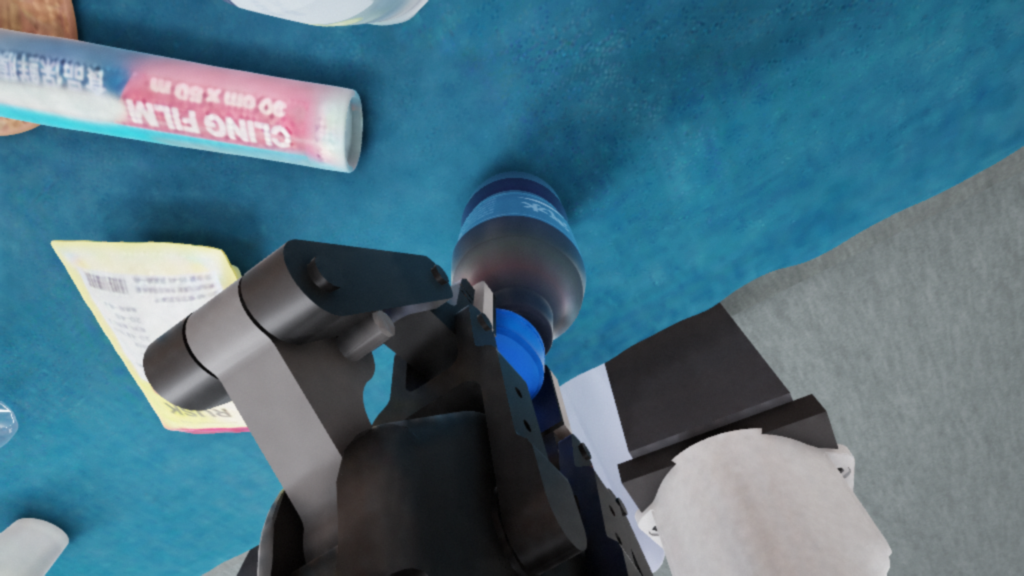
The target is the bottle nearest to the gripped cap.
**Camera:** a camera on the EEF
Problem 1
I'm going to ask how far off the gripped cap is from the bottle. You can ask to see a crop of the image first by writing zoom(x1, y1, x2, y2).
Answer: zoom(410, 230, 620, 440)
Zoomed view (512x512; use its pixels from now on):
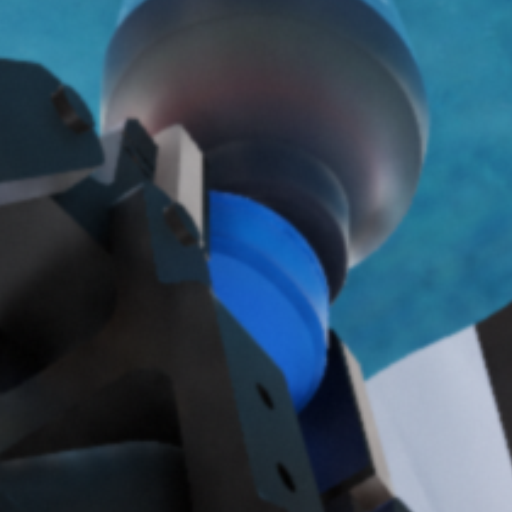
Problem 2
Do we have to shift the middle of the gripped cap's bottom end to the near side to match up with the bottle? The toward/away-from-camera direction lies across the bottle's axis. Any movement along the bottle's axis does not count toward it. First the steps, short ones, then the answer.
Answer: Leading end at (215, 293), bottle at (257, 269)
Gap along the axis ≈ 3.7 mm
Pushed straight on, it lands at (216, 278)
Its miss has a component of 10.2 px to the far side
Scale that way ≈ 5.48 px/mm
Offset = 10.2 / 5.48 = 1.9 mm
Answer: Yes
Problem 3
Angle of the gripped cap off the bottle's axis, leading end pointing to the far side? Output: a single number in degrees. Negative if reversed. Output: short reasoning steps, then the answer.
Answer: If it were straight, the gripped cap would be seen about 36° from end-on
It's seen about 32° from end-on
Its rear end leans 36 - 32 = 4° to the near side, so its leading end points to the far side
Answer: 4
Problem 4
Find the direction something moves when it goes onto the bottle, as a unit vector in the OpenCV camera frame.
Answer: [0.01, -0.48, 0.88]
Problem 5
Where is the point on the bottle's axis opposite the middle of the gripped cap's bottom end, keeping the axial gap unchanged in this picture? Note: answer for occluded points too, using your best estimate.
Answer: (257, 284)
